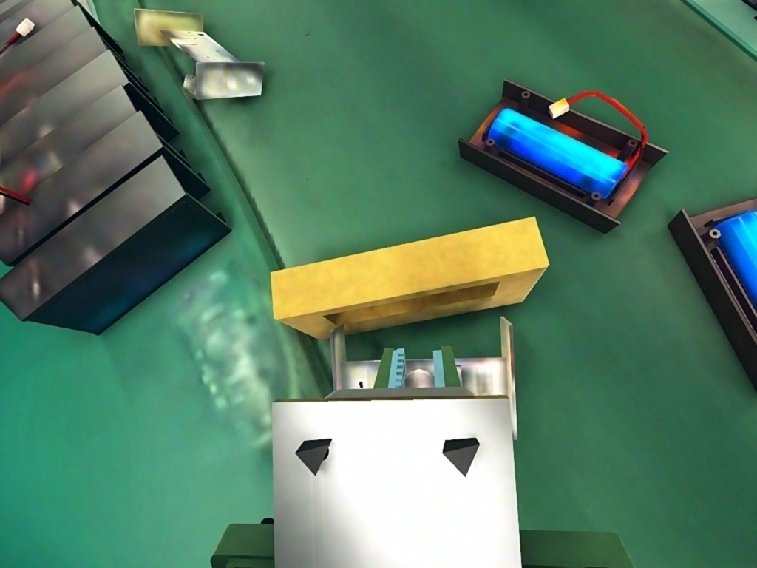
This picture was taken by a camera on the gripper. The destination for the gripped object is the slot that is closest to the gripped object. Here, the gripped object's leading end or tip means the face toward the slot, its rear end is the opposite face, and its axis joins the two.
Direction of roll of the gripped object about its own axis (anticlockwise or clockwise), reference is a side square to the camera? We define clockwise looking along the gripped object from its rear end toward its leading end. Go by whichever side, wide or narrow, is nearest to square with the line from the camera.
Anticlockwise
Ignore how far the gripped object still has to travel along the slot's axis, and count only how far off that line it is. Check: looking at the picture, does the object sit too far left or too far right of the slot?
Too far right
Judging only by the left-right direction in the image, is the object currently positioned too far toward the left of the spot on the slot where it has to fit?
No
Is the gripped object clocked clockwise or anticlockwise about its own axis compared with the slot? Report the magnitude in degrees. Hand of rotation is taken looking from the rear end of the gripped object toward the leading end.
0°
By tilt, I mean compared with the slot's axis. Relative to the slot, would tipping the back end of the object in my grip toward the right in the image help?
Yes
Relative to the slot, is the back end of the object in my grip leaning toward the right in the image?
No
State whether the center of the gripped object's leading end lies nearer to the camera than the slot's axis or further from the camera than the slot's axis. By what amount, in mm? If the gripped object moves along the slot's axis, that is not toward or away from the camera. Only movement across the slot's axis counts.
3.1 mm nearer
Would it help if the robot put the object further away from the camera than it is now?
Yes
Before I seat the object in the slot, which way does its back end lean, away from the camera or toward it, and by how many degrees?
Away from the camera, by 21 degrees.
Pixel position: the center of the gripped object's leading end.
(419, 323)
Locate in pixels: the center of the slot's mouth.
(411, 305)
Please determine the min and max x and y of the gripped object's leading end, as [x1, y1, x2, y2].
[329, 316, 512, 331]
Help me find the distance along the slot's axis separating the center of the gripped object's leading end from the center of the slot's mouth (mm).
8.8
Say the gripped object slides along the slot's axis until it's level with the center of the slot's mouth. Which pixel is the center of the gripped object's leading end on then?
(415, 302)
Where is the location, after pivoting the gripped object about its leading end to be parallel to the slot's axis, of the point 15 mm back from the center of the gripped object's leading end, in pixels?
(425, 360)
